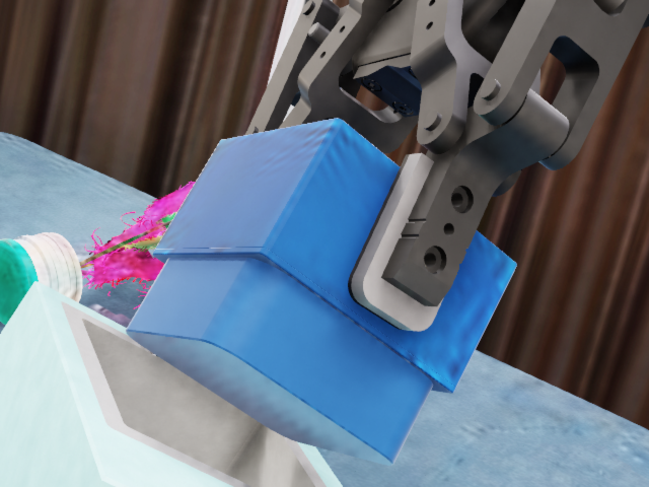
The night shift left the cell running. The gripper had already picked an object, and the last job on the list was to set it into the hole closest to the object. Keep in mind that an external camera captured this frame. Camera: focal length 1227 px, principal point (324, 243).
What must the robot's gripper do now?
Swing the object's tail end 5 degrees to the right and 22 degrees toward the viewer, pivoting on its leading end. Move the object 6.9 mm to the left and 13.4 mm away from the viewer. Then guide it straight in.
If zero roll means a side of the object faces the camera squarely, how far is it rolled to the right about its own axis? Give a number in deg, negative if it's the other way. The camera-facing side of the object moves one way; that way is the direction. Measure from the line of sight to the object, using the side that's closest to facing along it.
27
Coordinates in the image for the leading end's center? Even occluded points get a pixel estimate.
(254, 396)
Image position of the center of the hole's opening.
(206, 419)
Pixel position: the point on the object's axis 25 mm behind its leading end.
(301, 311)
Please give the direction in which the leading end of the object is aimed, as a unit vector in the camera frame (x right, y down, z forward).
[-0.46, 0.84, -0.29]
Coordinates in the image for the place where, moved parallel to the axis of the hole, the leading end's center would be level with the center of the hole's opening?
(221, 445)
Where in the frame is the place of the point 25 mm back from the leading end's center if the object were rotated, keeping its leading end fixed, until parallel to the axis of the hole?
(310, 314)
